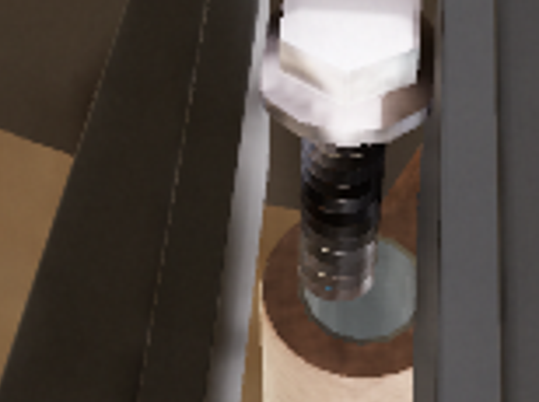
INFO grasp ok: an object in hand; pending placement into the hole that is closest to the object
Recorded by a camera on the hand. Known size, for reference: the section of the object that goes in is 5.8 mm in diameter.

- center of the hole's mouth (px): (362, 287)
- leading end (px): (336, 276)
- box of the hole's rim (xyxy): [305, 238, 419, 338]
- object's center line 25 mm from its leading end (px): (349, 42)
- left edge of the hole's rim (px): (304, 284)
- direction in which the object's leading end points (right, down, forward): [-0.03, 0.68, 0.73]
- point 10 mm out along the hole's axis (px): (367, 215)
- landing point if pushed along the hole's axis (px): (336, 291)
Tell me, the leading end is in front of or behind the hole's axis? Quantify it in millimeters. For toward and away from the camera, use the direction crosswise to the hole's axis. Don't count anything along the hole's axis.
in front, 0.5 mm
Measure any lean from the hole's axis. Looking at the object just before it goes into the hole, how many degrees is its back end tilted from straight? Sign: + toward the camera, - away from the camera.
-5°
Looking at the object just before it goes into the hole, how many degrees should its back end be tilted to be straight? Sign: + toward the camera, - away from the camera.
+5°
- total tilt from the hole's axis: 5 deg
